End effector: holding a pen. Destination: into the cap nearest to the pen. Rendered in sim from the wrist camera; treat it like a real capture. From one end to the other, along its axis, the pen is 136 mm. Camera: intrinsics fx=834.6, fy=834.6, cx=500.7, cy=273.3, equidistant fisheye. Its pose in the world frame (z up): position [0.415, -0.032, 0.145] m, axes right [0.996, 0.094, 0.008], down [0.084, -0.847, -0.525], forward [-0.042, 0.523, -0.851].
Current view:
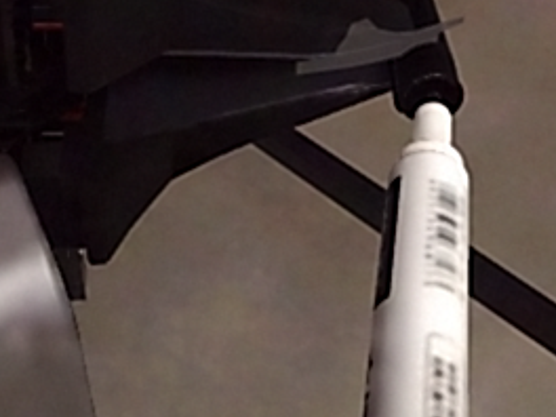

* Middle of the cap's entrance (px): (431, 99)
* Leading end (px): (433, 94)
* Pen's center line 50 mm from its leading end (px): (422, 274)
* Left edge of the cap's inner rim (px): (405, 106)
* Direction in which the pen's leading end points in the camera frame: [-0.02, -0.75, 0.66]
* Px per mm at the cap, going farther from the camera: 3.4
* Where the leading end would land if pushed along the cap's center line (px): (431, 84)
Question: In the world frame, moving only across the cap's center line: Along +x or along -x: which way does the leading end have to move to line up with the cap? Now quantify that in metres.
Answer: 0.000 m
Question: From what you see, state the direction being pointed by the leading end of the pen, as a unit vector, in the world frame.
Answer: [-0.11, 0.98, -0.17]
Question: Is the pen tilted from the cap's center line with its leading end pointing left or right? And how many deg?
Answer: Right, 10 degrees
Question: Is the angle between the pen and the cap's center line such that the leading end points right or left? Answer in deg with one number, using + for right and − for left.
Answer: 10
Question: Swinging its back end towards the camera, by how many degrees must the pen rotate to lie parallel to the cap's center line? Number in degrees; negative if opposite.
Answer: -8
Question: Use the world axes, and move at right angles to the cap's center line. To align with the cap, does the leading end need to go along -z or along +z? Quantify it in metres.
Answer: -z, 0.004 m
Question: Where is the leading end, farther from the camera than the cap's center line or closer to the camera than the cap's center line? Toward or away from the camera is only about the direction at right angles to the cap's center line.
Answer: Closer
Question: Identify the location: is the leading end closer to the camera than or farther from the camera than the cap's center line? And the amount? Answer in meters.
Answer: Closer, 0.004 m
